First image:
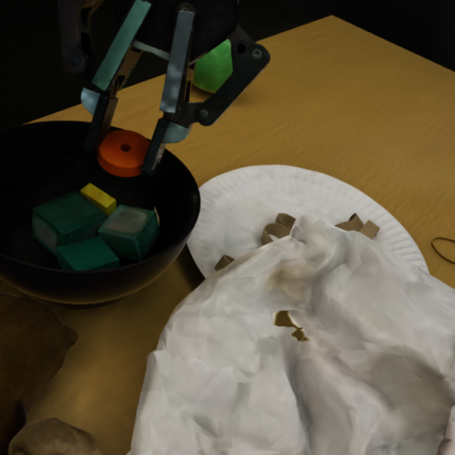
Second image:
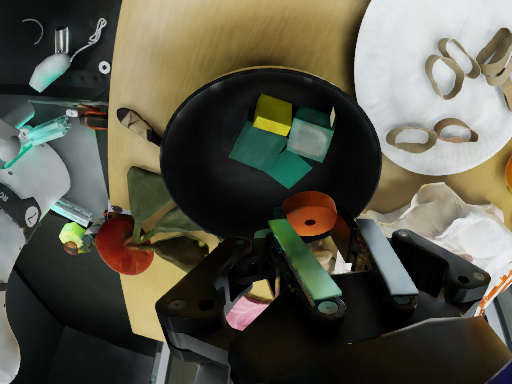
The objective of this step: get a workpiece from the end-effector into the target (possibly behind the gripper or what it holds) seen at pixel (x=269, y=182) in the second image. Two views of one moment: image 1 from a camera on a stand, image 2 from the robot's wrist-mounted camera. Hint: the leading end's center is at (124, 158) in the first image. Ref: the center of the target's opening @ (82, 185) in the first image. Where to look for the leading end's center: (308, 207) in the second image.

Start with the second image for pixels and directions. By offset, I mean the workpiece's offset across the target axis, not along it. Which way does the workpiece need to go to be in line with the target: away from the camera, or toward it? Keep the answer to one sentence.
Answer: It needs to go away from the camera.
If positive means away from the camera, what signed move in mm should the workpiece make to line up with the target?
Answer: +2.2 mm
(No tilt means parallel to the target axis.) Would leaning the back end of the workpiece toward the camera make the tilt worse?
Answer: No
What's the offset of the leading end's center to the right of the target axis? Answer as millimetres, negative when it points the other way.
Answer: +26.1
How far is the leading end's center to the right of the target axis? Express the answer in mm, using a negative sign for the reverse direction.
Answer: +26.1
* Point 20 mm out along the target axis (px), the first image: (84, 162)
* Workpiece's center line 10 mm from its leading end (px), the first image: (125, 147)
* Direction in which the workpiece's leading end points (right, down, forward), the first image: [-0.22, 0.63, 0.75]
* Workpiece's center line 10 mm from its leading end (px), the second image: (309, 221)
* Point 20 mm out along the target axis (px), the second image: (268, 200)
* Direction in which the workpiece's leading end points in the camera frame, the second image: [0.03, -0.79, 0.62]
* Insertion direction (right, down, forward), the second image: [0.06, -0.67, 0.74]
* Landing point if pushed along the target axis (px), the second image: (304, 177)
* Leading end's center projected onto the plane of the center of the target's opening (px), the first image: (118, 193)
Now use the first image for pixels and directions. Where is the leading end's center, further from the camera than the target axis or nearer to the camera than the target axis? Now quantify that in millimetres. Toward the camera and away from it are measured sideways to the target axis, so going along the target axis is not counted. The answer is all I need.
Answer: 3.9 mm nearer
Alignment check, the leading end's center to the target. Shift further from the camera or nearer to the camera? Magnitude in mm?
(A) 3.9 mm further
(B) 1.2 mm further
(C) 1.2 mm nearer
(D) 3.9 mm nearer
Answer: A
